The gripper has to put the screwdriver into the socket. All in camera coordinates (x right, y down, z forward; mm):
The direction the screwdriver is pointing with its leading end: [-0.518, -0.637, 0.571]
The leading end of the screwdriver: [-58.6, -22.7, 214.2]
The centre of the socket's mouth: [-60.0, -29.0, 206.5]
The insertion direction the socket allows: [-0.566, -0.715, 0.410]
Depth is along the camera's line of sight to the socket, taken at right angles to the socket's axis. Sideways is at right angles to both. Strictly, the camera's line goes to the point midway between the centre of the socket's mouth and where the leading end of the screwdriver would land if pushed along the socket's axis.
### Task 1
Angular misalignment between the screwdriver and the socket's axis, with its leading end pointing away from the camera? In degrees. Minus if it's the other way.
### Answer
11
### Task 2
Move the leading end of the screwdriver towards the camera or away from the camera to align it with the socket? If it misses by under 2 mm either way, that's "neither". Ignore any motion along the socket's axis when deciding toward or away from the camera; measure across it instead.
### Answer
Towards
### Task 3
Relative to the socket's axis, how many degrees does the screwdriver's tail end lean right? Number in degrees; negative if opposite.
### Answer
-1
